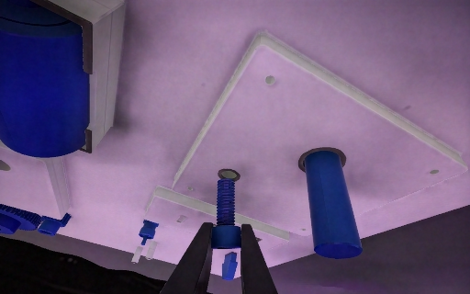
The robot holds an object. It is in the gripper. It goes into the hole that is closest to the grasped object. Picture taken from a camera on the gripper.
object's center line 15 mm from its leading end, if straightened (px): (220, 211)
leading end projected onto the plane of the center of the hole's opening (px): (230, 158)
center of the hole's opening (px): (228, 175)
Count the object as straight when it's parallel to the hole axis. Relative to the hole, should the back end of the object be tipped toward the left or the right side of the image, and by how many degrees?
Toward the left side, 10 degrees
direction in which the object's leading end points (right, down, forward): [-0.03, -0.89, 0.46]
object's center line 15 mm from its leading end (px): (226, 214)
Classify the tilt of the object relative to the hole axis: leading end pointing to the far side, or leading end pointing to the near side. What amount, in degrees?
14 degrees to the near side
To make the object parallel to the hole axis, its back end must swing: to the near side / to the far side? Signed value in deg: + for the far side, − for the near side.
-14
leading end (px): (226, 181)
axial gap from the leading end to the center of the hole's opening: 14.0 mm
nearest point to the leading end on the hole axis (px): (225, 197)
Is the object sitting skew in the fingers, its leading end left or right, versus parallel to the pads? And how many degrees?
4 degrees left
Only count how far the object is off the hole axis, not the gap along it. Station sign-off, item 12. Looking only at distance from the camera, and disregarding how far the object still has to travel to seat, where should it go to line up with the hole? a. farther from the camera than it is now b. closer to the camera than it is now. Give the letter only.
a
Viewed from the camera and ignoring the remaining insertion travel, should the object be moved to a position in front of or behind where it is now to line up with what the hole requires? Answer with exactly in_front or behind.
behind
